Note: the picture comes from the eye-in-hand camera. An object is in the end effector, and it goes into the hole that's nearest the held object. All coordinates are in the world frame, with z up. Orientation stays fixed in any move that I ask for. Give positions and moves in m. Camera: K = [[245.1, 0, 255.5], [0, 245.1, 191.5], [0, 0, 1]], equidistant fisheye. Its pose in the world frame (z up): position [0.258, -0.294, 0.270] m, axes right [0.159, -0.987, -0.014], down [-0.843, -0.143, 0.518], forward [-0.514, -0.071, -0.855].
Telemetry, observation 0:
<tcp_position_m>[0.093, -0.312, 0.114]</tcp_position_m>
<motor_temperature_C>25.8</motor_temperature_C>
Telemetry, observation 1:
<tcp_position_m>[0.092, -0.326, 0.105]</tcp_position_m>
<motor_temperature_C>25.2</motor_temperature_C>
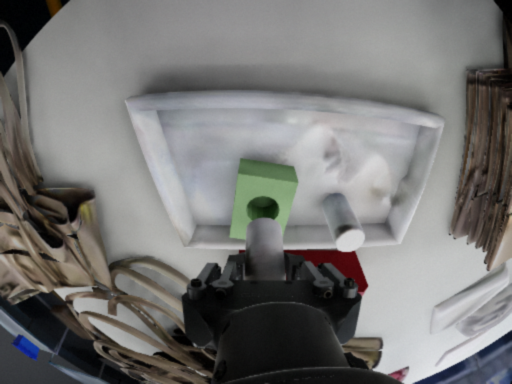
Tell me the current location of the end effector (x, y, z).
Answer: [0.092, -0.326, 0.105]
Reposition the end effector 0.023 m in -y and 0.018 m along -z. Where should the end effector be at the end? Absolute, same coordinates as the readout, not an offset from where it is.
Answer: [0.092, -0.349, 0.087]
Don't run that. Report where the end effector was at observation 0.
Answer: [0.093, -0.312, 0.114]
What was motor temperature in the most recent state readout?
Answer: 25.2 C
